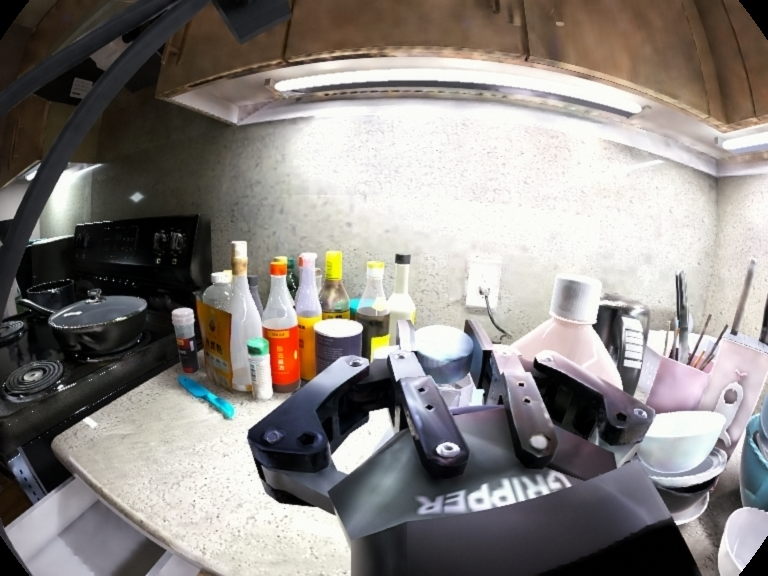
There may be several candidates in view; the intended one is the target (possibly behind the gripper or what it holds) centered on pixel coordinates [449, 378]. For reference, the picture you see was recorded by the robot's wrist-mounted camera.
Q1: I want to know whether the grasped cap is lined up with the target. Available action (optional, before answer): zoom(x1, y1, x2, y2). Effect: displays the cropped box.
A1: zoom(380, 310, 510, 440)
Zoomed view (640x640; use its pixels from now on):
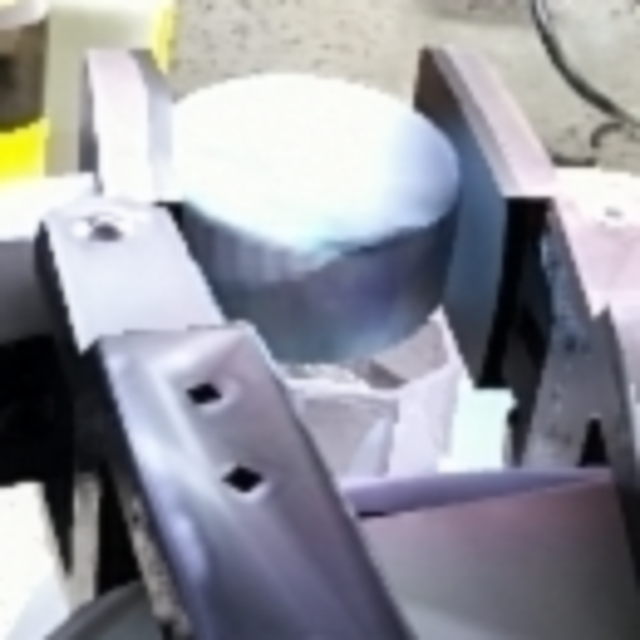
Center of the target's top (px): [342, 335]
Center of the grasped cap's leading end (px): [291, 266]
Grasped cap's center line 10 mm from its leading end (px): [302, 187]
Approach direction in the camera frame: [-0.05, 0.98, 0.21]
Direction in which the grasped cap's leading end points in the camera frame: [-0.02, 0.92, 0.40]
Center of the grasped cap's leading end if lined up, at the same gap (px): [351, 273]
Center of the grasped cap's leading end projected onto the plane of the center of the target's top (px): [282, 328]
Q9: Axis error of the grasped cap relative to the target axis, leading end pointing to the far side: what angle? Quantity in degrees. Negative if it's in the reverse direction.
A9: 12
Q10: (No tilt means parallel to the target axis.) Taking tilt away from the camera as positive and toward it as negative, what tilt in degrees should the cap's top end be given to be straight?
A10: +12°
